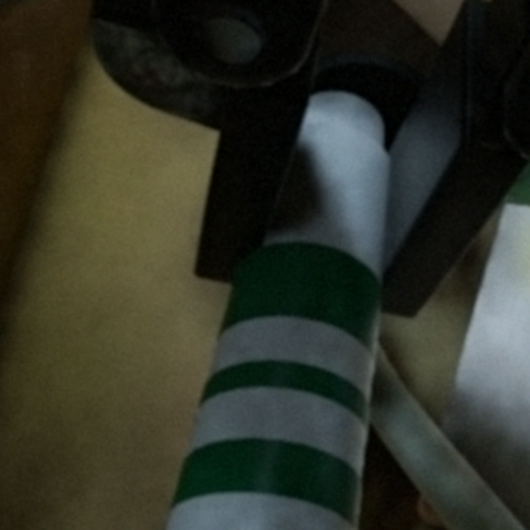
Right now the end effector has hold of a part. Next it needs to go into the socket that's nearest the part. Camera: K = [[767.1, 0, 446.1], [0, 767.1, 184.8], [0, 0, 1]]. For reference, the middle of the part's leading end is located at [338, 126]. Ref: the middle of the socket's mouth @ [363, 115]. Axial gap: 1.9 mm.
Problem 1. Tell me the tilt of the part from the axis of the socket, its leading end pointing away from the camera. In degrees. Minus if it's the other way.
-0.4

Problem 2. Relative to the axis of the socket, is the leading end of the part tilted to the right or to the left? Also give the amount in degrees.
right, 1.2 degrees

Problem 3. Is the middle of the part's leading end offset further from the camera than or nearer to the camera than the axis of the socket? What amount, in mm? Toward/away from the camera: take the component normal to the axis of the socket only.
further, 1.2 mm

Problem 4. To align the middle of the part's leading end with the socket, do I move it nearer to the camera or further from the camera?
nearer
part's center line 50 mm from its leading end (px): [276, 458]
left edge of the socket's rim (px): [297, 105]
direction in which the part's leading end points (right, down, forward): [0.03, -0.72, 0.70]
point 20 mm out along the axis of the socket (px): [351, 217]
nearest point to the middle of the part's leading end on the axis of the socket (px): [362, 123]
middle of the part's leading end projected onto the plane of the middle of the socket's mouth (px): [340, 118]
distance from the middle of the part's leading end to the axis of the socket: 3.5 mm
